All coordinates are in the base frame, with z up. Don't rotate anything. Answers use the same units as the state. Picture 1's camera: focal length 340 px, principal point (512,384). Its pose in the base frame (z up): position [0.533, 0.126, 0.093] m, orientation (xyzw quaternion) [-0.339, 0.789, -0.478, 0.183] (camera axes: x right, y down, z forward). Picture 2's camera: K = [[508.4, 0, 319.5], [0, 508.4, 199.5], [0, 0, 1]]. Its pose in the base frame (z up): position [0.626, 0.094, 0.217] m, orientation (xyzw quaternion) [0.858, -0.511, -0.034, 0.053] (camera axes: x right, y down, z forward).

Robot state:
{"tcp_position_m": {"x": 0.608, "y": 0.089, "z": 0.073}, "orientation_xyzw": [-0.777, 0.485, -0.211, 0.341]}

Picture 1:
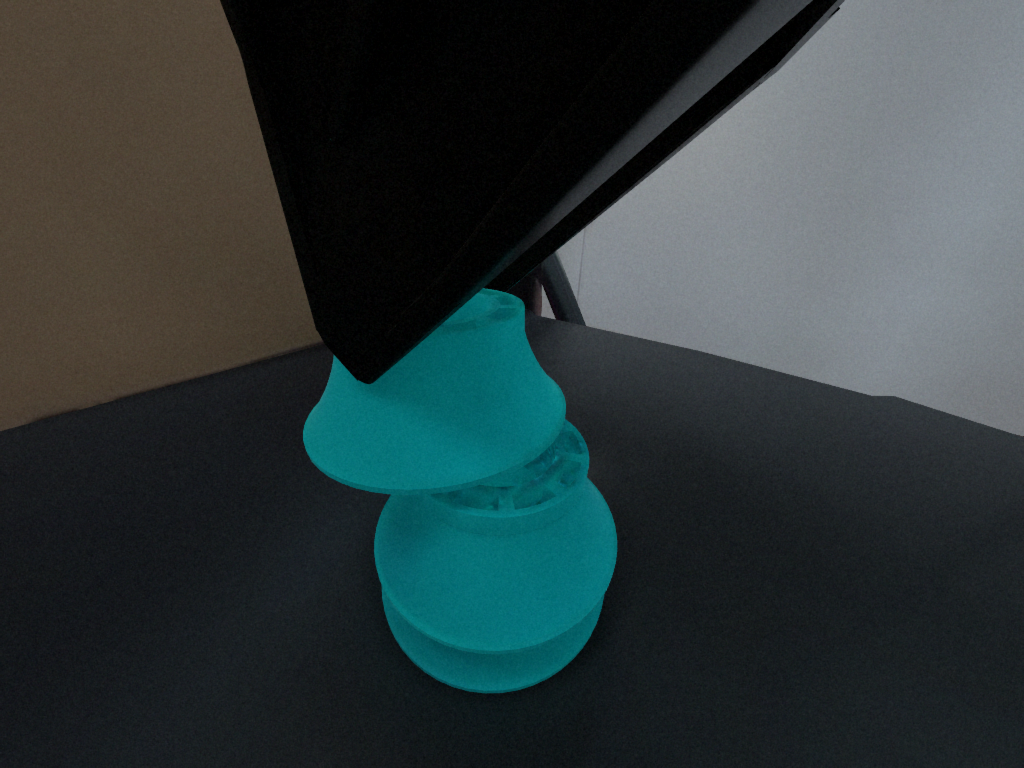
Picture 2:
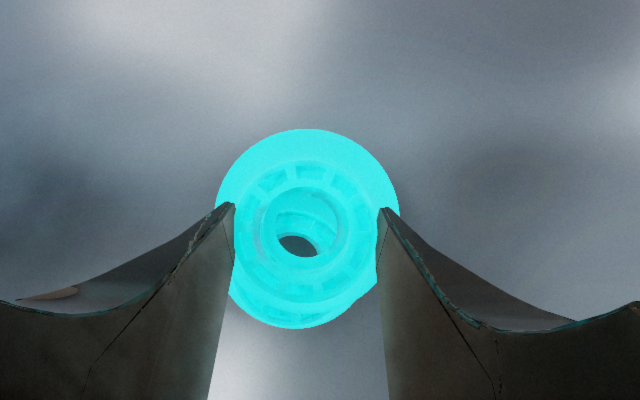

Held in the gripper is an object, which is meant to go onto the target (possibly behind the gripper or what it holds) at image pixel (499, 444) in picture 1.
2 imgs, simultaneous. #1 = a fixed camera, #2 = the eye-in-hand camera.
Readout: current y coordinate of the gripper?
0.089
